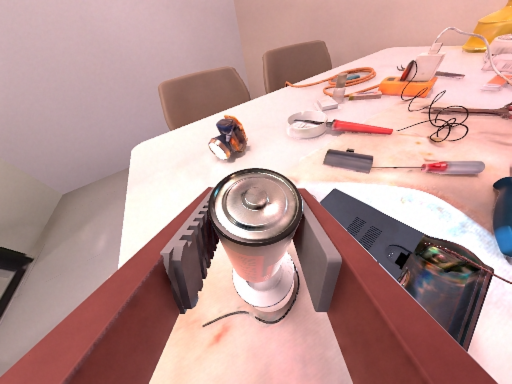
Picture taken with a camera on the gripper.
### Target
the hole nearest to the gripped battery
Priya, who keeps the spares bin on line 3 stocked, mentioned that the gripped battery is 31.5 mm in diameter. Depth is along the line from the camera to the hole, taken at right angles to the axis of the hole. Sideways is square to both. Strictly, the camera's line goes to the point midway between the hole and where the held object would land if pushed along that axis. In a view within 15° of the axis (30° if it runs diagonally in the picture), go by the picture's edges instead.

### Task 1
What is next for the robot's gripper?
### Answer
Tilt the gripped battery's top 7° left and 7° away from the camera, pivoting on its leading end. Move the gripped battery 6.0 mm away from the camera. Then slide it straight in.

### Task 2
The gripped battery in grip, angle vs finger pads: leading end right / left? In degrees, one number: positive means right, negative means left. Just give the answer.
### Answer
0

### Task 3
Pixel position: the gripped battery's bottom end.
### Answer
(256, 253)

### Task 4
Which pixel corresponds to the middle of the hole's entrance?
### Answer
(262, 268)

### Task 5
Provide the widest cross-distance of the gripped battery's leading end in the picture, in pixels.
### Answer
53

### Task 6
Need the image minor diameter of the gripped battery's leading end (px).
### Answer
50

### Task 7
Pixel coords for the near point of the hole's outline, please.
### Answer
(271, 288)

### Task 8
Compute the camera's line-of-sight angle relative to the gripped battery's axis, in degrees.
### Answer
17

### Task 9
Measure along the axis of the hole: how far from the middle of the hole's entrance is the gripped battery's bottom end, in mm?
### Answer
Hard to tell at this size: probably 37 to 53 mm. A closer look would help.

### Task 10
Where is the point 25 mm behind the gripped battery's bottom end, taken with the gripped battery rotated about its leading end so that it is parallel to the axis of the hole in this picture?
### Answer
(247, 235)

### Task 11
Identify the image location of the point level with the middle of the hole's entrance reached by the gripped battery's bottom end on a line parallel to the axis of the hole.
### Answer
(266, 275)

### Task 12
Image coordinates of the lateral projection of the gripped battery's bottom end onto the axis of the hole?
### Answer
(251, 246)
